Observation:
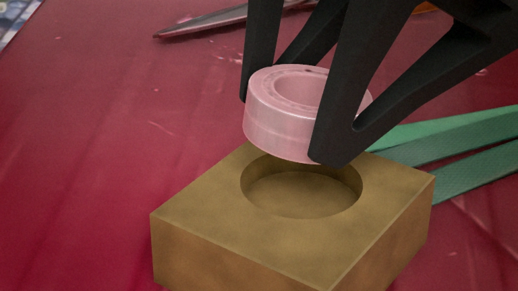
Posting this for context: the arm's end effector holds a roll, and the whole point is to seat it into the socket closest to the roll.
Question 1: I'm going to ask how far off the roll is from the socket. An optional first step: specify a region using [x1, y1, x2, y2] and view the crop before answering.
[140, 41, 390, 291]
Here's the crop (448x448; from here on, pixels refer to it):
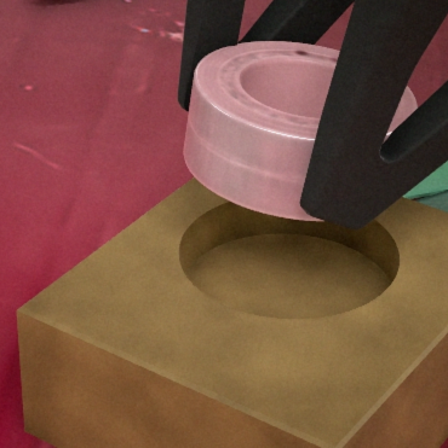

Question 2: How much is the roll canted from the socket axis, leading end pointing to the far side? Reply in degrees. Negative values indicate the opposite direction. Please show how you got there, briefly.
If it were straight, the roll would be seen about 59° from end-on
It's seen about 63° from end-on
Its top leans 63 - 59 = 4° to the far side, so its leading end points to the near side
So: -4

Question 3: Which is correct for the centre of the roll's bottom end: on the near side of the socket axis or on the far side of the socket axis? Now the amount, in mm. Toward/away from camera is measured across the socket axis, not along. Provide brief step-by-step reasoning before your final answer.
Leading end at (292, 165), socket at (288, 252)
Gap along the axis ≈ 17.3 mm
Pushed straight in, it lands at (288, 241)
Its miss has a component of 11.0 px to the far side
Scale that way ≈ 2.92 px/mm
Offset = 11.0 / 2.92 = 3.8 mm
So: 3.8 mm to the far side

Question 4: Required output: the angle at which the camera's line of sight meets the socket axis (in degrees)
55

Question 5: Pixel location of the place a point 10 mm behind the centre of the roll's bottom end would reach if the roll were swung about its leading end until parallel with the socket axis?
(294, 119)
